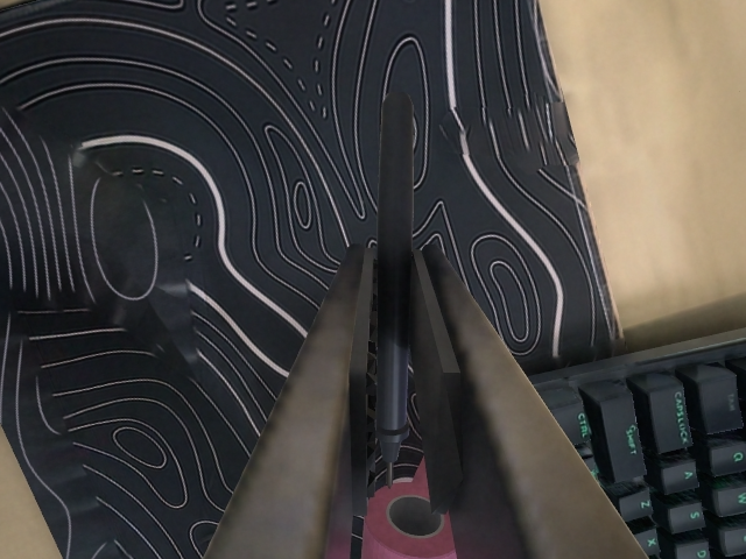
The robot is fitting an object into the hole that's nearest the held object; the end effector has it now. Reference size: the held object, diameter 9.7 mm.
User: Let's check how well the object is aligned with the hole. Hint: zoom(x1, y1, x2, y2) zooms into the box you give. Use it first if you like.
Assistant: zoom(180, 289, 450, 559)
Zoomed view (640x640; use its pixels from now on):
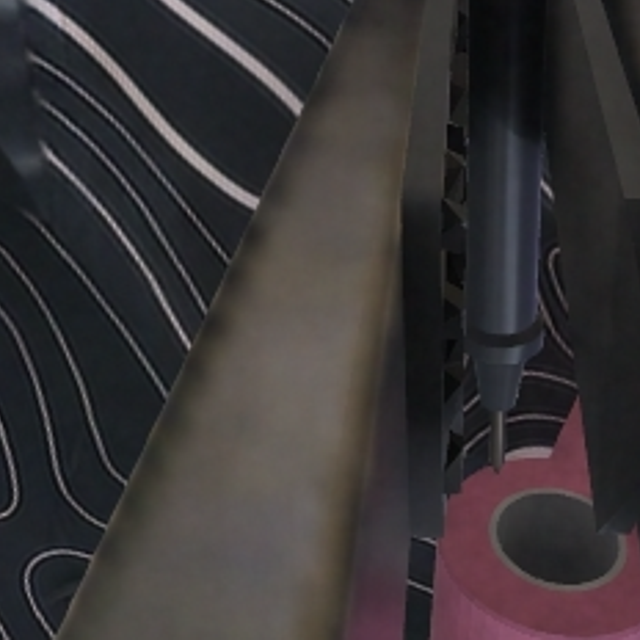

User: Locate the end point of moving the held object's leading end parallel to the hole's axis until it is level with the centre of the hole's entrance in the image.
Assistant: (488, 579)

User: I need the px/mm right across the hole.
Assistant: 8.0

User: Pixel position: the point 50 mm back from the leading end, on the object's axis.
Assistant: (504, 61)

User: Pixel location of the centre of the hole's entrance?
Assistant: (557, 535)

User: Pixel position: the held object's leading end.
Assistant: (496, 475)

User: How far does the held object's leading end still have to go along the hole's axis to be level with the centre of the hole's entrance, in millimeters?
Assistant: 13 mm

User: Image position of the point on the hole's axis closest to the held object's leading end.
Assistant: (566, 438)

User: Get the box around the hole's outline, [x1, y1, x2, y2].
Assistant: [496, 492, 619, 584]

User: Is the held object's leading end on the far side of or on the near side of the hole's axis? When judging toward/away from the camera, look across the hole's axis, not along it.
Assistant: Near side

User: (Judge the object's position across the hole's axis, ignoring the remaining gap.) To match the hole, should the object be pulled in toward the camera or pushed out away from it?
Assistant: Pushed out

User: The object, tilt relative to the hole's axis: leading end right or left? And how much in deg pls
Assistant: Right, 3 deg

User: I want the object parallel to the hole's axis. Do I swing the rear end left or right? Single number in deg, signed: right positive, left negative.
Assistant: +3

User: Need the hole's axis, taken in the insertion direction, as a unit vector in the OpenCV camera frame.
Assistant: [-0.07, 0.99, 0.12]

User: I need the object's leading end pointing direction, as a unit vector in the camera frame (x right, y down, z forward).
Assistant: [-0.01, 0.98, 0.21]

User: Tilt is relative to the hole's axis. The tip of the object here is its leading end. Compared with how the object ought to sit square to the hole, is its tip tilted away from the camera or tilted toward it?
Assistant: Away from the camera

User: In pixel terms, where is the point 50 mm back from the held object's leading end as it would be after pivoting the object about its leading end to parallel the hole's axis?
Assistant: (529, 52)

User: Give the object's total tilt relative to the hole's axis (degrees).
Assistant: 6 deg
